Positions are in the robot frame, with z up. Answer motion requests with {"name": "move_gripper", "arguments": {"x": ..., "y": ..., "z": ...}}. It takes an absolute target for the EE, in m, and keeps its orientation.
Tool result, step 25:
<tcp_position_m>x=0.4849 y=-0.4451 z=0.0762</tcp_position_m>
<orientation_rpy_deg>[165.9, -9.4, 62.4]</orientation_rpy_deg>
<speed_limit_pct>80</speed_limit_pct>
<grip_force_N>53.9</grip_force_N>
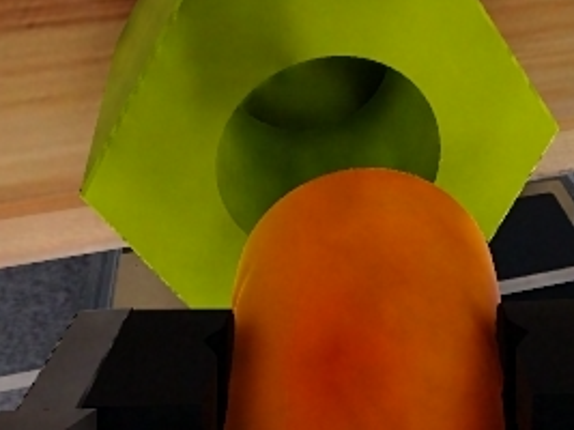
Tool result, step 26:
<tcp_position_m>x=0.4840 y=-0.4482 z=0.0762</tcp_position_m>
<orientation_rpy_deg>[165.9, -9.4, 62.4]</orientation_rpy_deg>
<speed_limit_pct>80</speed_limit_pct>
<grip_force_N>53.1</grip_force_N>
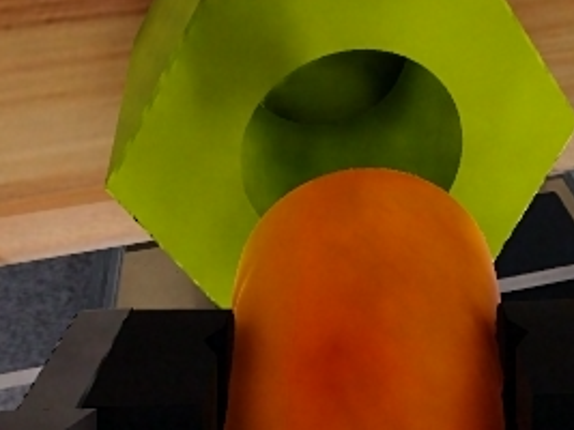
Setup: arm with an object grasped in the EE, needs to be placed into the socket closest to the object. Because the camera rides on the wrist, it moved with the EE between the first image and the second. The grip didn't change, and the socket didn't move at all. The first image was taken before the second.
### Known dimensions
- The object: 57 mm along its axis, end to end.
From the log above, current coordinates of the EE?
x=0.4840 y=-0.4482 z=0.0762
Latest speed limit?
80%
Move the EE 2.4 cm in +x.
{"name": "move_gripper", "arguments": {"x": 0.5080, "y": -0.4482, "z": 0.0762}}
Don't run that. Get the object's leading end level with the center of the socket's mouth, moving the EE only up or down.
{"name": "move_gripper", "arguments": {"x": 0.4840, "y": -0.4482, "z": 0.0574}}
